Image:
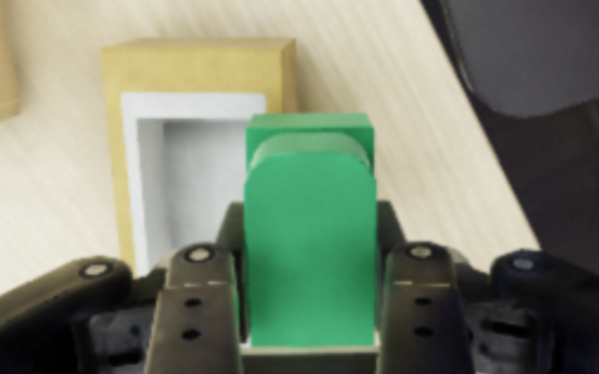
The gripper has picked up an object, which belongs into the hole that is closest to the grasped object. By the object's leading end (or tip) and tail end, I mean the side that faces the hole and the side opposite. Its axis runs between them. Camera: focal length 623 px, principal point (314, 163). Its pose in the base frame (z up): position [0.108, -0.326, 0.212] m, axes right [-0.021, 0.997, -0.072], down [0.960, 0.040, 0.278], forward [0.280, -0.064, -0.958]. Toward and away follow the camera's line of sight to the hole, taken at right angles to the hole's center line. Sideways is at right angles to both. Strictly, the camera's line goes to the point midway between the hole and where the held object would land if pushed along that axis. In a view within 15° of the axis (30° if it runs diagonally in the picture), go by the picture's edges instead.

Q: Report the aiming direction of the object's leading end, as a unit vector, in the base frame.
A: [0.03, -0.08, -1.00]
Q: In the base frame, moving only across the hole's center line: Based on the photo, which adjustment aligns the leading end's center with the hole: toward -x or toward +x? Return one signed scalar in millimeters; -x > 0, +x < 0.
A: -4.5
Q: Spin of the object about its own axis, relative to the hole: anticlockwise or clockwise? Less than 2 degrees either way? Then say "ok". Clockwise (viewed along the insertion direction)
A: ok
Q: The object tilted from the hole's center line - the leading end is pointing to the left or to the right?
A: Left
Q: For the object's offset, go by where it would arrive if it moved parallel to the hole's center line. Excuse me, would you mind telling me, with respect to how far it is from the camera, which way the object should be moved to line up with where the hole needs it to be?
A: Farther from the camera
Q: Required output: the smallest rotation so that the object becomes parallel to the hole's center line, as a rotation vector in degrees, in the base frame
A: [5, 2, 0]
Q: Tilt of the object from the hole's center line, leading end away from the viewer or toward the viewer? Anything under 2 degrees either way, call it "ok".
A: Away
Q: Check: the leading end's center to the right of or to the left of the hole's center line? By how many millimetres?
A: Right, 28.6 mm
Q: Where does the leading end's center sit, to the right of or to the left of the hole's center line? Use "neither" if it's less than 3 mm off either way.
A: Right
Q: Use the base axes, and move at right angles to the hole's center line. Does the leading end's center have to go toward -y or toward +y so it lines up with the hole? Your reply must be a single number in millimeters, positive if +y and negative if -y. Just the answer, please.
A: -32.8
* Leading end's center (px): (311, 224)
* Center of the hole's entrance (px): (200, 227)
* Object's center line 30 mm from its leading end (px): (311, 268)
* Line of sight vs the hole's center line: 26 degrees
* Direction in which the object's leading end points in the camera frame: [-0.01, -0.25, 0.97]
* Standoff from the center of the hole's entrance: 4.4 mm
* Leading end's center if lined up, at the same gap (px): (196, 233)
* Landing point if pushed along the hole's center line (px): (312, 218)
